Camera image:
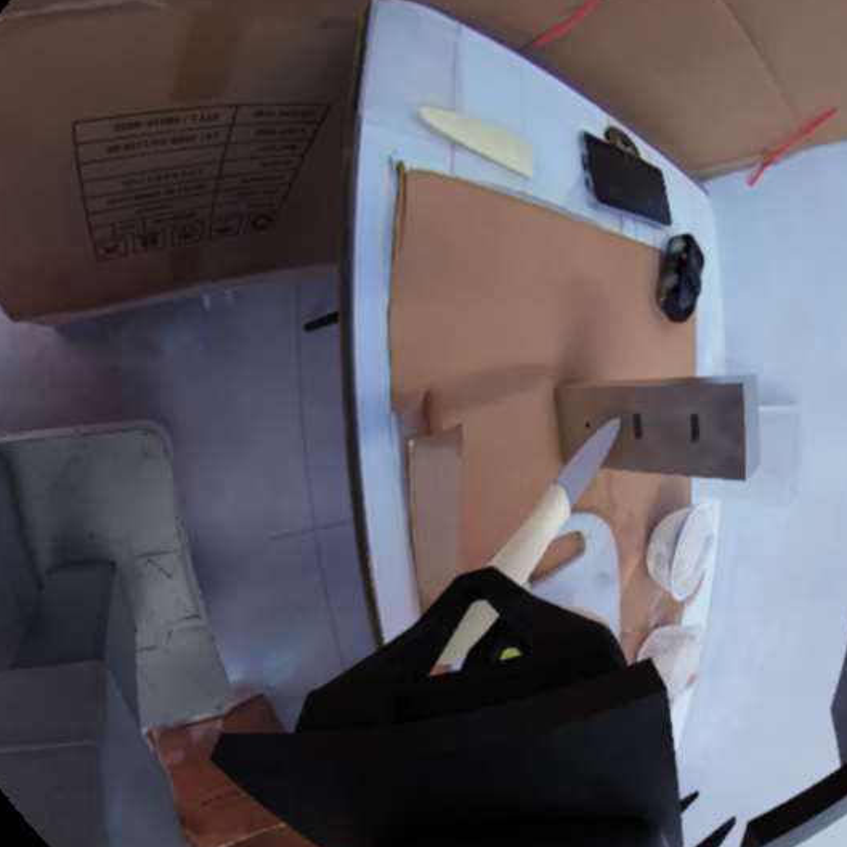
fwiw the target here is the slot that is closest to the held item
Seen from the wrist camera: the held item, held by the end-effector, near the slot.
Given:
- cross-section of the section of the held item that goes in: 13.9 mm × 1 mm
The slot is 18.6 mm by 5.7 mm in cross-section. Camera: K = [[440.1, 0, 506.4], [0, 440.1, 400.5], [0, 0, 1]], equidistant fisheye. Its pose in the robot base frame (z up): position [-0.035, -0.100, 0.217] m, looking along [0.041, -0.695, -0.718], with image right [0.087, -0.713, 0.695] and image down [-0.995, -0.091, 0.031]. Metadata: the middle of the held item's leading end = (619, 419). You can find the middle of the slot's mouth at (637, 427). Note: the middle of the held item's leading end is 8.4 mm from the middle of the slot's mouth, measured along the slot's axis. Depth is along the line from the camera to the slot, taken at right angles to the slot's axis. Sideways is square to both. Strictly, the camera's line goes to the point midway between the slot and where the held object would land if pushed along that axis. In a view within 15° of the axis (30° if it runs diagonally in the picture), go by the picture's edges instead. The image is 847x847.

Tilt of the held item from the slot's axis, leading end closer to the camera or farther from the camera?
Farther
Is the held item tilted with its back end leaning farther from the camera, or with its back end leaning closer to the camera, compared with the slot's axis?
Closer
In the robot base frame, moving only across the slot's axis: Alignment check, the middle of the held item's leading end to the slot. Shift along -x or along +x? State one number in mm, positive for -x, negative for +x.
6
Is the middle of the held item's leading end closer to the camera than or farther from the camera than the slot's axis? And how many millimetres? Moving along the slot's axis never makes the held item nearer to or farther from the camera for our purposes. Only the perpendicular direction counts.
Farther, 5 mm
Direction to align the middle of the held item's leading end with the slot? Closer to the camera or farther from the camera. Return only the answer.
Closer
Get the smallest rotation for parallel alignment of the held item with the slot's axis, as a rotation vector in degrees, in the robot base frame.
[-14, -4, -9]
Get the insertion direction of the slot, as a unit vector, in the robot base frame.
[0.28, -0.96, 0.00]
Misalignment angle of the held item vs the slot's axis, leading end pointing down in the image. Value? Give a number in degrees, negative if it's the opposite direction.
-14
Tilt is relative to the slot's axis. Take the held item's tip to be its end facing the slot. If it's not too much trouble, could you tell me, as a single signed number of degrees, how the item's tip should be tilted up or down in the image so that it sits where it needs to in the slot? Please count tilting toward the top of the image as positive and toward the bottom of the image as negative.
-14°
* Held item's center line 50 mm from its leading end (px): (595, 452)
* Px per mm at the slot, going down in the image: 1.5
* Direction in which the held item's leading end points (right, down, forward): [0.49, -0.34, 0.80]
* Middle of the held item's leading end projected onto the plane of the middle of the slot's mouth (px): (626, 416)
